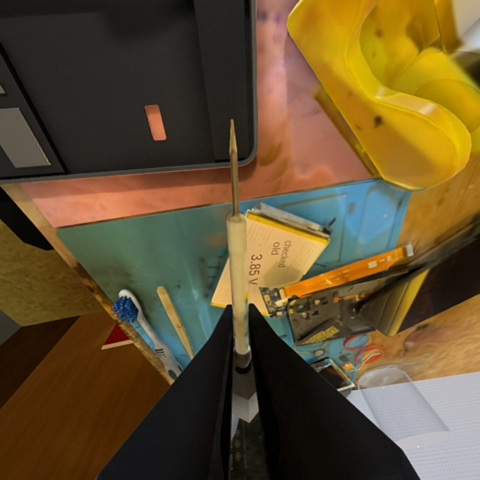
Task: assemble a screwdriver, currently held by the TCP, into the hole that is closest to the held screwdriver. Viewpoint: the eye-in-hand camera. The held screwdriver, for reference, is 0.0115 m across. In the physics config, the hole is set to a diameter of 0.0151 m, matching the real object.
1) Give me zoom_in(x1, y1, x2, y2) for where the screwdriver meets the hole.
zoom_in(170, 280, 310, 420)
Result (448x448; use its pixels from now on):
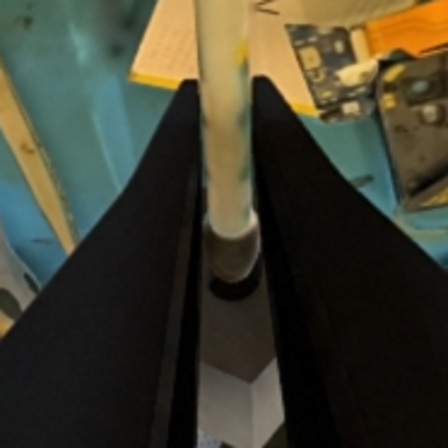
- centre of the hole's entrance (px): [232, 265]
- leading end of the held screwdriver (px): [232, 258]
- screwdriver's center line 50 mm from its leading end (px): [223, 77]
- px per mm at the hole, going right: 4.1
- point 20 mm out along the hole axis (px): [229, 220]
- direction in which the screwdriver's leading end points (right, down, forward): [0.03, 0.90, 0.43]
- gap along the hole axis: 25.6 mm
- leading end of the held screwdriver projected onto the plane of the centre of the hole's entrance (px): [235, 316]
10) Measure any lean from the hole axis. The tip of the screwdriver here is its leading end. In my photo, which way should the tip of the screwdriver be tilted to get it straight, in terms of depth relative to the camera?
Away from the camera
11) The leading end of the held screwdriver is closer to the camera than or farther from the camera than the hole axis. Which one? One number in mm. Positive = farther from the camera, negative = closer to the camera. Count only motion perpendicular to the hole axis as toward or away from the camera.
-10.5
